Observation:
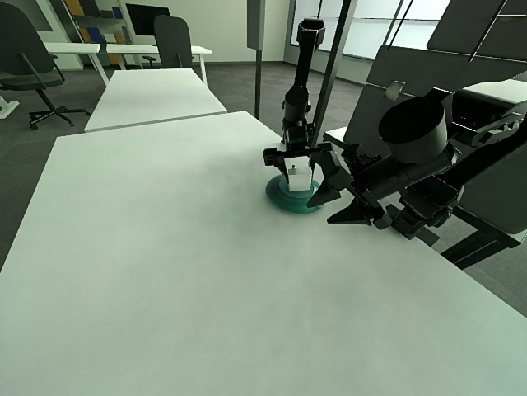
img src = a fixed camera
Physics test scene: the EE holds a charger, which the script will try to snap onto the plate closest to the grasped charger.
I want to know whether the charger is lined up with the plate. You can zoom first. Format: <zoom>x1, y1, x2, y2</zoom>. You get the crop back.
<zoom>260, 140, 360, 240</zoom>
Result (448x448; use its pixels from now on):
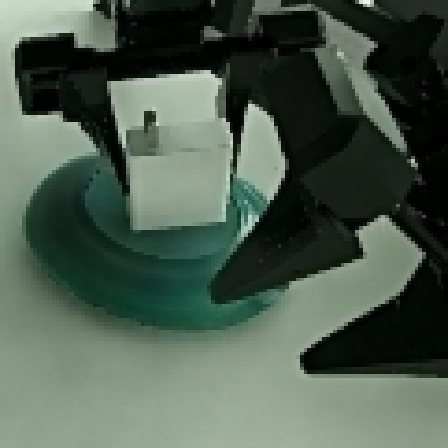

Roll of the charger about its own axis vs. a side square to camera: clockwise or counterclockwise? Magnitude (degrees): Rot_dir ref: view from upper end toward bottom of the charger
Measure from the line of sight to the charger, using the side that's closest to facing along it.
counterclockwise, 10 degrees

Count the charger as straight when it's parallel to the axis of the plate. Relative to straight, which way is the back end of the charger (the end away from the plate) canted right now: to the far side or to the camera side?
Camera side

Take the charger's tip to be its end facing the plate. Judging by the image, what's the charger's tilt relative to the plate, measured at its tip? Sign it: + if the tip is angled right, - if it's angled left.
9°

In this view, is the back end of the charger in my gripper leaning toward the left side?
Yes

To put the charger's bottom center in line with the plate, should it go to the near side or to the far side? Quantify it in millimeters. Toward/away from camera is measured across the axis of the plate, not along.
Unclear from this view: probably between 5.0 mm to the far side and 21.0 mm to the far side. A closer look or another angle would help.

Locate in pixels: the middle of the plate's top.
(160,205)

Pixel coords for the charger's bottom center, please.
(174,212)

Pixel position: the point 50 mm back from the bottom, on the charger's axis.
(177,152)

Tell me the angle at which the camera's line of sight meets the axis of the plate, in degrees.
51 degrees

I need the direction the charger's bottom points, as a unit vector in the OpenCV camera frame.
[0.12, 0.66, 0.74]

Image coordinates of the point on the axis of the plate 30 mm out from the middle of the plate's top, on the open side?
(169,169)

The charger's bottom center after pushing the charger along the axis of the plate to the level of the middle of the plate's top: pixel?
(172,223)

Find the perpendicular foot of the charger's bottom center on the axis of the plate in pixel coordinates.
(162,194)
